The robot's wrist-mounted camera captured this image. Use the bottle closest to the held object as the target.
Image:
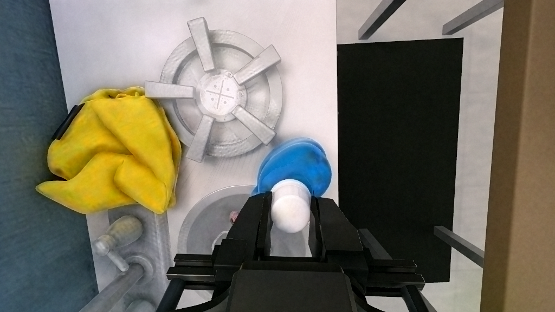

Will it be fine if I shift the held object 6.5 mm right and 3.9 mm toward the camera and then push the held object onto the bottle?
Yes. It's already straight, so go ahead.
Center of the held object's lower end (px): (289, 199)
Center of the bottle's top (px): (299, 190)
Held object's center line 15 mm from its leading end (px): (290, 208)
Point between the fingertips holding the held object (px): (290, 204)
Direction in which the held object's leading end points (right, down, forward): [0.04, -0.13, 0.99]
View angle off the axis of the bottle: 17°
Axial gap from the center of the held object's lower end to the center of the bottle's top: 0.9 mm
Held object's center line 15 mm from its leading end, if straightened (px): (291, 208)
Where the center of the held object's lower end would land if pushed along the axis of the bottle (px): (289, 199)
